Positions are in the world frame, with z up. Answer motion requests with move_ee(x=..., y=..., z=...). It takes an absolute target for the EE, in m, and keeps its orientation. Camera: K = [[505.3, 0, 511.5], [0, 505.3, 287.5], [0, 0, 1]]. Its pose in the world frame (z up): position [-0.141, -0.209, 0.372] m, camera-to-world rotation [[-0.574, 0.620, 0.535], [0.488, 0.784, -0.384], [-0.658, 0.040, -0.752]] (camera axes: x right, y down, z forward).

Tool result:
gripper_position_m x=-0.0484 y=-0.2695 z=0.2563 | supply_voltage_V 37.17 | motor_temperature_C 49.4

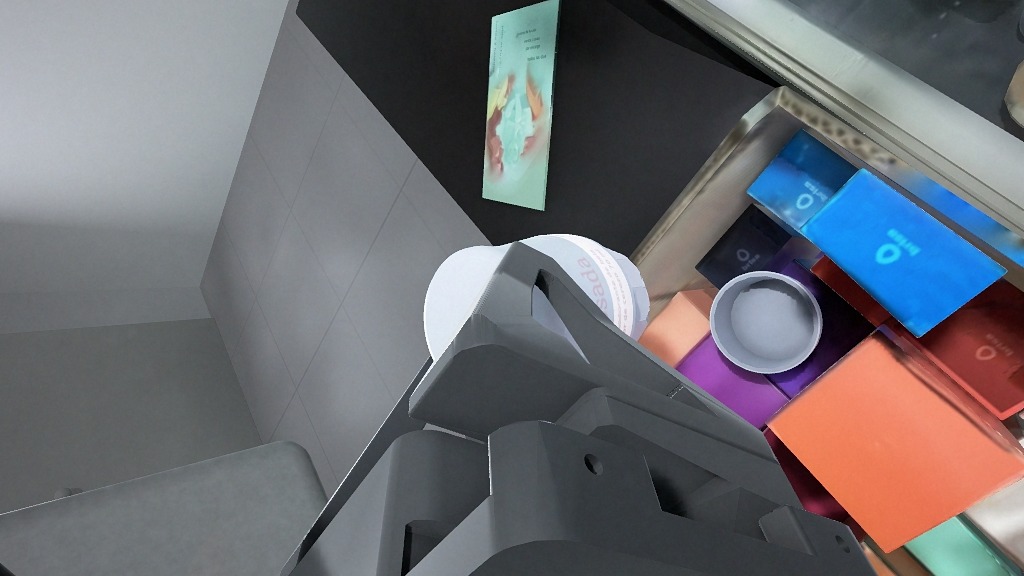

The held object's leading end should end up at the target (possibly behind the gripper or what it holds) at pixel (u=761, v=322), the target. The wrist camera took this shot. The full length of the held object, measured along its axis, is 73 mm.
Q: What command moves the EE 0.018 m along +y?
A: move_ee(x=-0.0484, y=-0.2515, z=0.2563)
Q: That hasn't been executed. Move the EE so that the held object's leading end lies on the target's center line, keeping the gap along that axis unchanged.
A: move_ee(x=-0.0644, y=-0.2365, z=0.2563)
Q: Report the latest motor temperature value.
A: 49.4 C
